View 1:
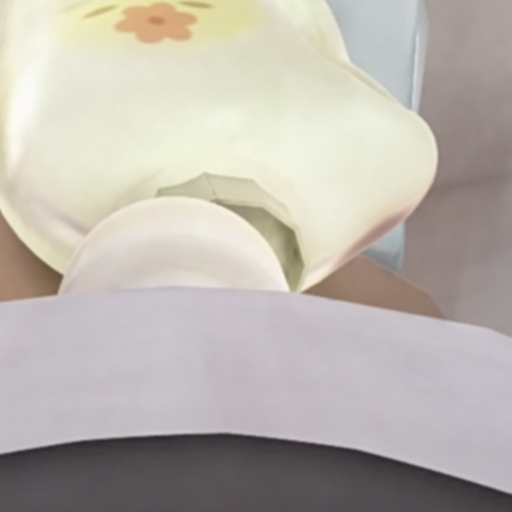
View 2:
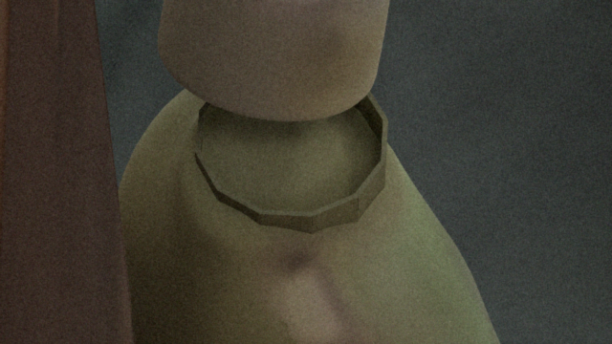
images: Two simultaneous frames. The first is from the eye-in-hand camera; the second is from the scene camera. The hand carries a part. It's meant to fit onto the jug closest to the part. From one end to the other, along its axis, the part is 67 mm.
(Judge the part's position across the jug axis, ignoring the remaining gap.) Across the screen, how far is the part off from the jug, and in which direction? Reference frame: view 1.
14 mm to the left
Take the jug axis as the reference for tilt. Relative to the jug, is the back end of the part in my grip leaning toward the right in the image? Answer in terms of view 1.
No
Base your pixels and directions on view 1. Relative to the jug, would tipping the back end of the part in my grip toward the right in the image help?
Yes
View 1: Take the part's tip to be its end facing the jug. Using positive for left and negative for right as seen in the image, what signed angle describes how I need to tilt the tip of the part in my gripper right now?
4°
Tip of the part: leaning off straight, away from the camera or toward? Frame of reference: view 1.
Away
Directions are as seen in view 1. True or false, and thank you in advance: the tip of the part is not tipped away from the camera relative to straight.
False
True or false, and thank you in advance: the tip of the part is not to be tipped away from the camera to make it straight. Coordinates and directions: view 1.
True
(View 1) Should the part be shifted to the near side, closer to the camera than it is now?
No
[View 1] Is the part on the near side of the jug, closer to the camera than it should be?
Yes
